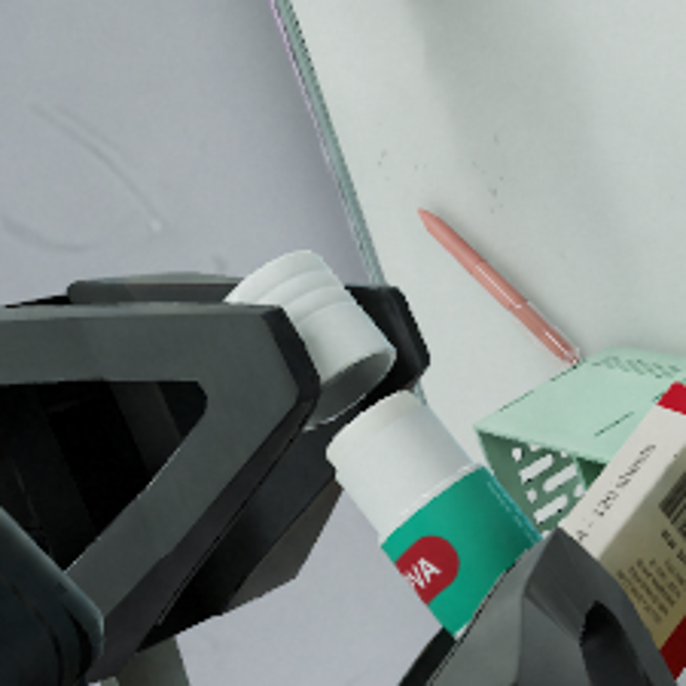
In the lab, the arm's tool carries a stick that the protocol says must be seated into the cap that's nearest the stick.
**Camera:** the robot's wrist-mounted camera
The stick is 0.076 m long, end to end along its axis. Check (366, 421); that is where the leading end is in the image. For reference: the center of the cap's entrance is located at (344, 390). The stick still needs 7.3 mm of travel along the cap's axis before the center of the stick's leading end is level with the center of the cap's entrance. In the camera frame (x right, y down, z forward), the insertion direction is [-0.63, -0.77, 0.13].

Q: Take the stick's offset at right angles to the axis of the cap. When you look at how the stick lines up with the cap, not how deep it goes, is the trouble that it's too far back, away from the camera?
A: No
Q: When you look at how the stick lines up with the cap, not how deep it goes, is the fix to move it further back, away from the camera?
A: Yes
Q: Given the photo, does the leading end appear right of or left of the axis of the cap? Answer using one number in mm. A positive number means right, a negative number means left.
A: -0.2
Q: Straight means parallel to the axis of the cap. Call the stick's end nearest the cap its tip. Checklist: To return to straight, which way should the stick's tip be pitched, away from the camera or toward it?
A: The tip should be pitched 4° away from the camera.
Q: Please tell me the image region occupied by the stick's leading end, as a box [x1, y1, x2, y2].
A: [323, 387, 409, 454]
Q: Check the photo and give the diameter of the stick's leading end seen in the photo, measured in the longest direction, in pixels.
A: 107
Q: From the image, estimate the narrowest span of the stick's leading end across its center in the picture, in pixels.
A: 21
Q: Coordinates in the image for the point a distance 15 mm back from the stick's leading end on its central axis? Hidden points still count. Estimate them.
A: (429, 500)
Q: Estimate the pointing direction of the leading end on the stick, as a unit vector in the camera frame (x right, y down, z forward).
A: [-0.62, -0.78, 0.07]
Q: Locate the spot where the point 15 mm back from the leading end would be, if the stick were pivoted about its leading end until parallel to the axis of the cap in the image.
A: (428, 499)
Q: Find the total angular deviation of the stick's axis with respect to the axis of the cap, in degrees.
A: 4
